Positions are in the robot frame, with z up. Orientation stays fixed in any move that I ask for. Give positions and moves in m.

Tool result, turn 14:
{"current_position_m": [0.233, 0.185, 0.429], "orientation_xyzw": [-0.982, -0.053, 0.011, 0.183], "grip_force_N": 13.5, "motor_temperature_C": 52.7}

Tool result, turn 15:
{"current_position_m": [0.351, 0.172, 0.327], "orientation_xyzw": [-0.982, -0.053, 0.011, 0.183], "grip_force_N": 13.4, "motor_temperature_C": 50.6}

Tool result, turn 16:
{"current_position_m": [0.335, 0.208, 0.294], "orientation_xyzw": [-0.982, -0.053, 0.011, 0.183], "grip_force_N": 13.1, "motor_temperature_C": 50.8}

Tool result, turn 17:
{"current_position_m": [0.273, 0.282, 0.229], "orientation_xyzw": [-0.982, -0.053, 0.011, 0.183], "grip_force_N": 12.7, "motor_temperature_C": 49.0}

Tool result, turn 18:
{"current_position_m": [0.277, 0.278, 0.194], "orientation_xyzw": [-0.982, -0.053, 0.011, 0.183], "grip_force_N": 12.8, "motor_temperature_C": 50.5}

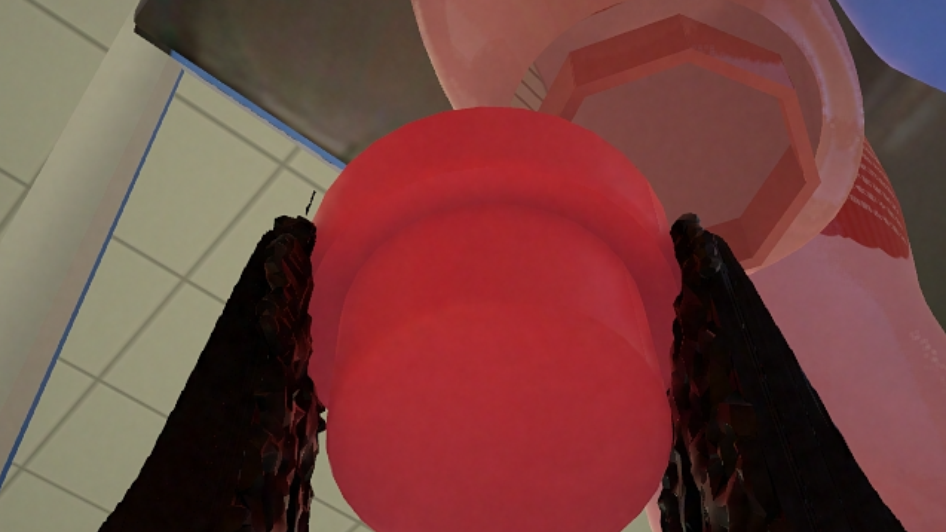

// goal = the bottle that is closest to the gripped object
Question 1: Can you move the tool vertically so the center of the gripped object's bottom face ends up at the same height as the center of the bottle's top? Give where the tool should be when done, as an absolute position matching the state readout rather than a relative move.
[0.277, 0.278, 0.181]
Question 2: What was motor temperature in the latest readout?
50.5 C
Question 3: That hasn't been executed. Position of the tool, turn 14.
[0.233, 0.185, 0.429]
